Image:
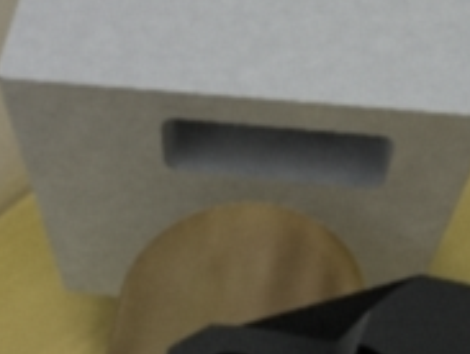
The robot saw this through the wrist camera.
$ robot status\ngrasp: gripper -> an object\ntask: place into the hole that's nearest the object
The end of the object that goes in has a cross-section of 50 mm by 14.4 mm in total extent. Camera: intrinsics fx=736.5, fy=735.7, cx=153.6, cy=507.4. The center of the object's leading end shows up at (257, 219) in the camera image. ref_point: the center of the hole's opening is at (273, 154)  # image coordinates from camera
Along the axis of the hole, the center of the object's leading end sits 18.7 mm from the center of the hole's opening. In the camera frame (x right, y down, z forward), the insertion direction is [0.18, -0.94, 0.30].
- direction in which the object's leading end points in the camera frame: [0.18, -0.94, 0.30]
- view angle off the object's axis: 50°
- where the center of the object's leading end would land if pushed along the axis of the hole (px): (269, 151)
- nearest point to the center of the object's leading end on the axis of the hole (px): (262, 222)

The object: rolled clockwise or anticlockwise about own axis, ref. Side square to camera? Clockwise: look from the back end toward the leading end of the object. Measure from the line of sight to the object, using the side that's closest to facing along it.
anticlockwise

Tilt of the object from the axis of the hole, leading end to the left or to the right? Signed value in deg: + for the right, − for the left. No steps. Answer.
0

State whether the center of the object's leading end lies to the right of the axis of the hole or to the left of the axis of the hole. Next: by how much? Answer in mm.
1 mm left

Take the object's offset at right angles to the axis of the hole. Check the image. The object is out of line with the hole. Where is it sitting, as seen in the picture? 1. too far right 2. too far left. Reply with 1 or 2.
2

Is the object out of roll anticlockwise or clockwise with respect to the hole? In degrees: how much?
2° anticlockwise
